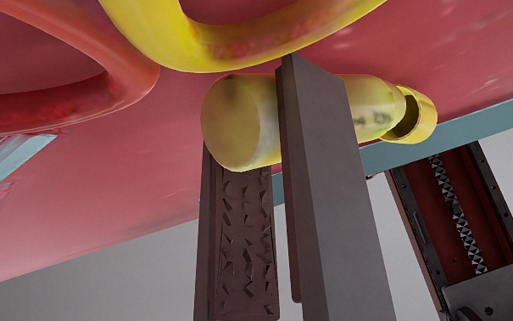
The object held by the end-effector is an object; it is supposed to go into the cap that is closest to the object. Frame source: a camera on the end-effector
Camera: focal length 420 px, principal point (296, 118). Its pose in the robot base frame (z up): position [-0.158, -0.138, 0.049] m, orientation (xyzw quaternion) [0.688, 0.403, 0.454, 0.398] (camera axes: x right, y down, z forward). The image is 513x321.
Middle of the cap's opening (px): (393, 112)
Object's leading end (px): (385, 105)
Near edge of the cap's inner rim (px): (417, 120)
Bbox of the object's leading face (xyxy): [366, 83, 406, 126]
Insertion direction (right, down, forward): [0.52, 0.08, 0.85]
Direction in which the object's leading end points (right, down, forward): [0.63, -0.08, 0.78]
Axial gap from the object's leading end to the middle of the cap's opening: 8.5 mm
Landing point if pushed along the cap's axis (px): (392, 107)
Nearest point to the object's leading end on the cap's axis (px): (386, 110)
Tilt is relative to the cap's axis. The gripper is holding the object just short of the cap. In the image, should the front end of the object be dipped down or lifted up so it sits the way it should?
down
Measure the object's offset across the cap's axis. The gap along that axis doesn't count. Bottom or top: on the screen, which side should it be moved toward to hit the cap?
bottom
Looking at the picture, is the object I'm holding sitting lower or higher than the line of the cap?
higher
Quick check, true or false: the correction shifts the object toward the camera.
True
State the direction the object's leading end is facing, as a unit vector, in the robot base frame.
[0.88, 0.46, -0.09]
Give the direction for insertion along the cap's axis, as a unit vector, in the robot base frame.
[0.96, 0.30, 0.00]
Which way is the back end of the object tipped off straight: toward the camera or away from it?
The back end is tipped away from the camera.
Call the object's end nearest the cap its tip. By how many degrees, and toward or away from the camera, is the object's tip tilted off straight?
5 degrees, toward the camera.
